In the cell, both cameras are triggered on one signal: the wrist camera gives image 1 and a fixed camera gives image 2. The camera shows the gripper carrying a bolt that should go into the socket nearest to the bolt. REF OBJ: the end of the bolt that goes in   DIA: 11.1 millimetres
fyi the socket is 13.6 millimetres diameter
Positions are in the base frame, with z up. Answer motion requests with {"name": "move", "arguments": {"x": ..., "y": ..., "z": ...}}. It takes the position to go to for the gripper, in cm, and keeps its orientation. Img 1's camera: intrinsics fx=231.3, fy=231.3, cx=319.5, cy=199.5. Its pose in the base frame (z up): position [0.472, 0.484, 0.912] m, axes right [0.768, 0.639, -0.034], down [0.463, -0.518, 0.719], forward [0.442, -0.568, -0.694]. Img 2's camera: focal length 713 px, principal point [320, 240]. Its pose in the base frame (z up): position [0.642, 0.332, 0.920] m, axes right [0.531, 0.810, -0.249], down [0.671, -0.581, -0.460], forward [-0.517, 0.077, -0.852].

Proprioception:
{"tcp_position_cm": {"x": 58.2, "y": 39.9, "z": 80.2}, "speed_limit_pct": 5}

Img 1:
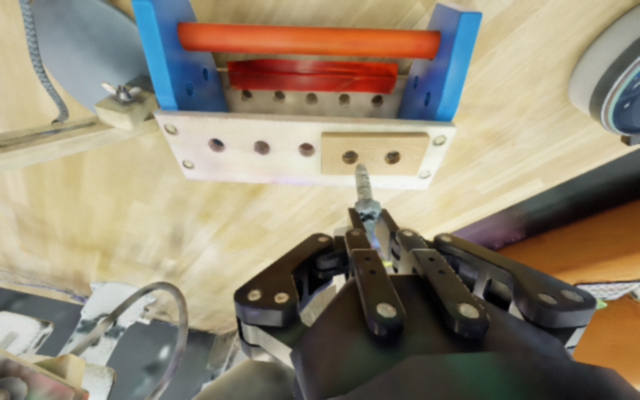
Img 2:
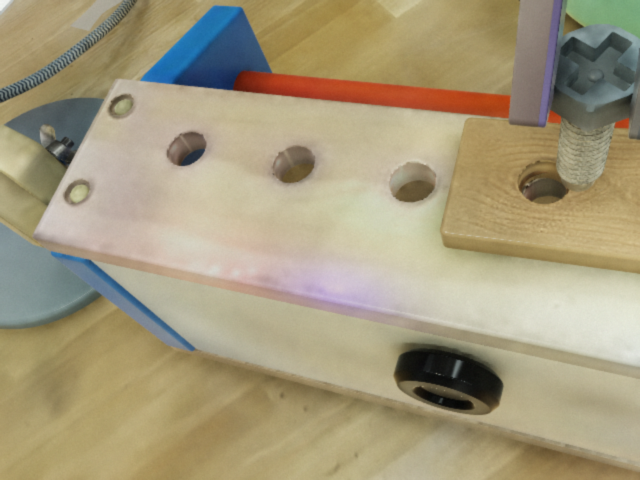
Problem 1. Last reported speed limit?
5%
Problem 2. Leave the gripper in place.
{"name": "move", "arguments": {"x": 58.2, "y": 39.9, "z": 80.2}}
